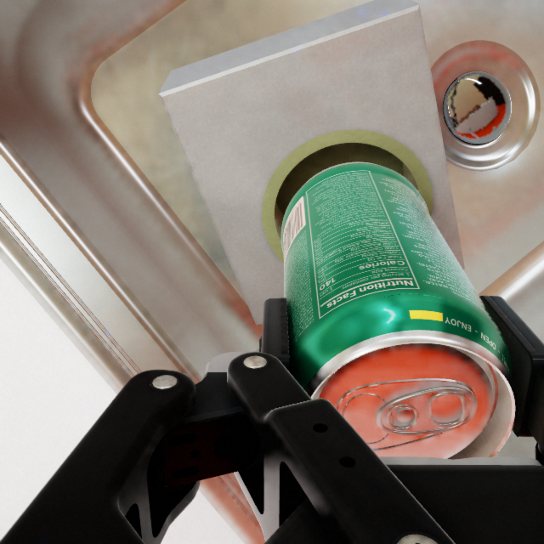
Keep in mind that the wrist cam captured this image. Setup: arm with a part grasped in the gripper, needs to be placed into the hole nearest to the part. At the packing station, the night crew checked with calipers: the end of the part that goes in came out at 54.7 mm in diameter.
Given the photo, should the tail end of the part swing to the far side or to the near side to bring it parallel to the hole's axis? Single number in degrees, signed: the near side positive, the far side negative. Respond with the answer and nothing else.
-1
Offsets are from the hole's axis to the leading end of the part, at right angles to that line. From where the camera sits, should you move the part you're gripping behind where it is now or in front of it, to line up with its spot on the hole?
Behind
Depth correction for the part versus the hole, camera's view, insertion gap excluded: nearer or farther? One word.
farther
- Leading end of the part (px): (352, 225)
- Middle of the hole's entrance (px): (347, 212)
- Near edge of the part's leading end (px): (334, 164)
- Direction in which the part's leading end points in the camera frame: [0.00, -0.52, 0.85]
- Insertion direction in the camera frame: [-0.02, -0.53, 0.85]
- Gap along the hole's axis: 19.1 mm
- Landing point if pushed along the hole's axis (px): (346, 203)
